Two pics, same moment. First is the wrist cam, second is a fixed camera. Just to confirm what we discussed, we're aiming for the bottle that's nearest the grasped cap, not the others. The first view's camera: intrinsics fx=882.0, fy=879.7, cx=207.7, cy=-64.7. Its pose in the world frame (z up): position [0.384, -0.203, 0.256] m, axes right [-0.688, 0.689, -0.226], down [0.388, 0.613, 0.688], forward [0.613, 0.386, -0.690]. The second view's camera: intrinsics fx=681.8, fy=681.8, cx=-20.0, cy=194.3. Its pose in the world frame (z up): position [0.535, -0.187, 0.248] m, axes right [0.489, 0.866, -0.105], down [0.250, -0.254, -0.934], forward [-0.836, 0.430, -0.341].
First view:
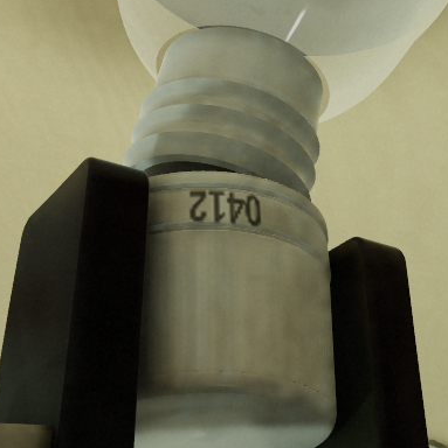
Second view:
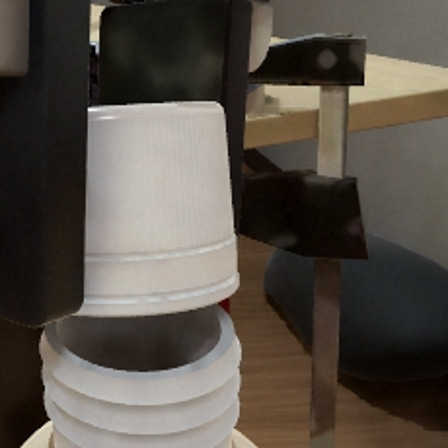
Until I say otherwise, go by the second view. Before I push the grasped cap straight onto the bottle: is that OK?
Not yet. Tilt the grasped cap's back end 14.1 deg toward the camera, pivoting on its leading end. Shift the grasped cap 3.3 mm right. Then slide it straight on.

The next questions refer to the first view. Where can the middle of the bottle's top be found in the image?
[210, 206]

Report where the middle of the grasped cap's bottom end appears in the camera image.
[201, 236]

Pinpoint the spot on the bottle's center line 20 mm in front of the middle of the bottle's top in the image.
[173, 354]

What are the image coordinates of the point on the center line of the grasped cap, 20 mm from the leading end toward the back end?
[203, 402]

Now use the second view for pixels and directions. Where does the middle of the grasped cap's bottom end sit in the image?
[110, 282]

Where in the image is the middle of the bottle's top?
[136, 324]

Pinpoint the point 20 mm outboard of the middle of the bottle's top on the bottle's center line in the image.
[132, 186]

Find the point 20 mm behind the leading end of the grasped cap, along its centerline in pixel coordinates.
[104, 133]

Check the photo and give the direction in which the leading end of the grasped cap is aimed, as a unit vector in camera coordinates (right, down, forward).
[0.05, 0.99, 0.11]

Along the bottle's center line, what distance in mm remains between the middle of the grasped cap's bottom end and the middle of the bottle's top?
6.1 mm

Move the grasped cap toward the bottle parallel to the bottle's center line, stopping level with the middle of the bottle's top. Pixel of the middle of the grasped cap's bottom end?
[111, 322]

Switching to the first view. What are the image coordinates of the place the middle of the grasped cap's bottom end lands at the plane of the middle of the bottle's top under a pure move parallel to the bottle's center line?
[211, 194]
